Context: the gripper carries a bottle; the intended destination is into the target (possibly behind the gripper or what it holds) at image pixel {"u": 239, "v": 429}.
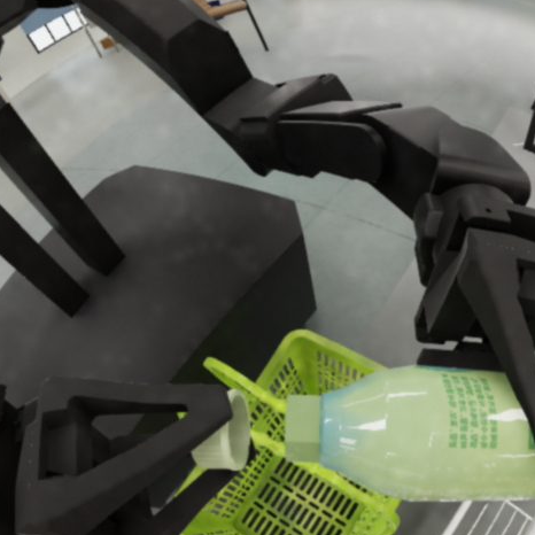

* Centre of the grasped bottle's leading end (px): (287,428)
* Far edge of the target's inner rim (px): (248,429)
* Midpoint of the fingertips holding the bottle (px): (524,477)
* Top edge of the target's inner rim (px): (238,394)
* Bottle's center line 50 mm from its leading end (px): (415,433)
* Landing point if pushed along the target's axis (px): (239,429)
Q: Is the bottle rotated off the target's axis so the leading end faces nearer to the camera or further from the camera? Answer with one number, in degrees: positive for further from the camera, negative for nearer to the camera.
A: -5
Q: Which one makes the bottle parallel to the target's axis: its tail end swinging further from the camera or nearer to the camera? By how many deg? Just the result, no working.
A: Nearer, 5°
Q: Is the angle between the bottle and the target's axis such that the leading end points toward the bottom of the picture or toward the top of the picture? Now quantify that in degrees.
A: Up, 3°
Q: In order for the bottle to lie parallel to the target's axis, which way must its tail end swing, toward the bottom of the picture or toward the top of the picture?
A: Up
